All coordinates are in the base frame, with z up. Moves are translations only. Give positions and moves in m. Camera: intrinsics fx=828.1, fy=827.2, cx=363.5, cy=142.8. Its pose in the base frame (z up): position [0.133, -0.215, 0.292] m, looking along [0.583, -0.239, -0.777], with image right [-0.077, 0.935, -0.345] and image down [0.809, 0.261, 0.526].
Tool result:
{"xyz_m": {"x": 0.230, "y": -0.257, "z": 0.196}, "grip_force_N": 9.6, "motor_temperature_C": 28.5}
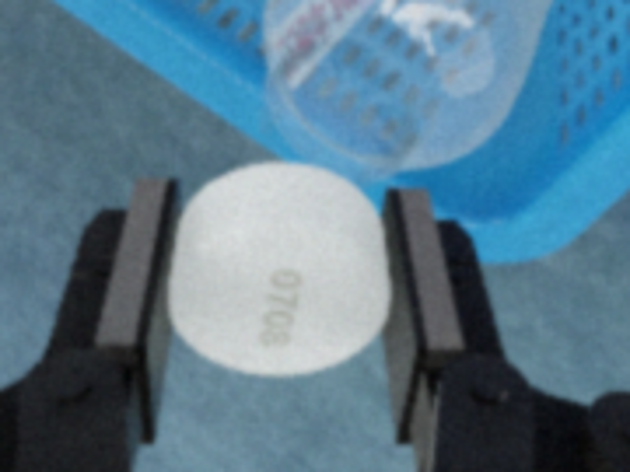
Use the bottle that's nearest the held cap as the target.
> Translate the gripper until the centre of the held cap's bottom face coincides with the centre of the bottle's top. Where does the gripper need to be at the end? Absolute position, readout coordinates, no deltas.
{"x": 0.219, "y": -0.257, "z": 0.176}
